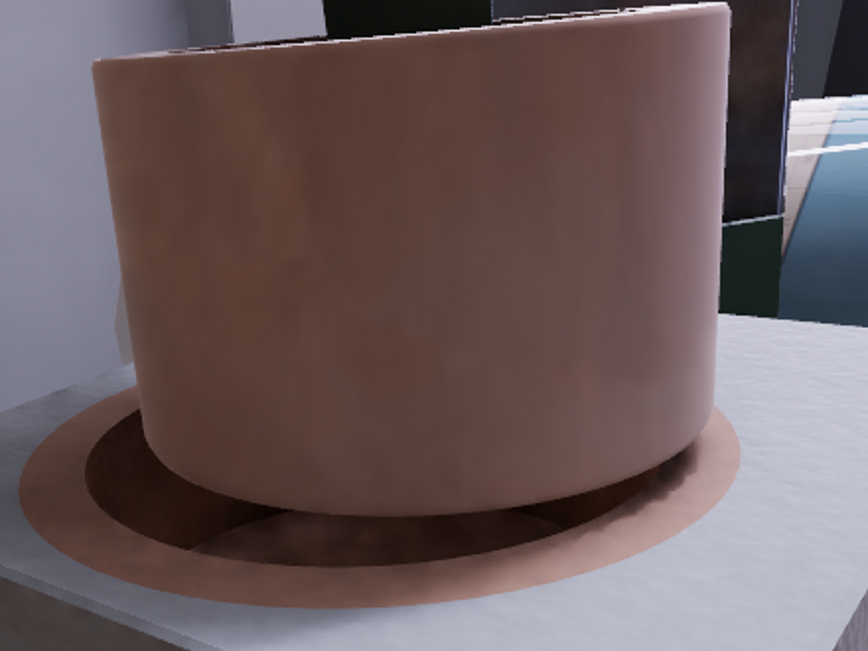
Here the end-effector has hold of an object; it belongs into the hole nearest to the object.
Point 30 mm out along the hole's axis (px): [357, 225]
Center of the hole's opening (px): [370, 433]
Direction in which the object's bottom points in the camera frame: [0.09, 0.94, 0.33]
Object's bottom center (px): [420, 399]
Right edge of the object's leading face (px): [702, 381]
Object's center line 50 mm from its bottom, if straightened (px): [403, 30]
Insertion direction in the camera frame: [0.08, 0.94, 0.34]
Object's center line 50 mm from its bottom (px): [400, 31]
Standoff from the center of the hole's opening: 4 mm
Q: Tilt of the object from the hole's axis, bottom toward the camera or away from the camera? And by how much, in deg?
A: 0°
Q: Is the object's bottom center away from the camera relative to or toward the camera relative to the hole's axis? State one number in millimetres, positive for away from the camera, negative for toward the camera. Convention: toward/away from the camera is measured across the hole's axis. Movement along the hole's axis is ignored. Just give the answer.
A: 2
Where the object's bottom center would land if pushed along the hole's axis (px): [421, 426]
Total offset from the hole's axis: 8 mm
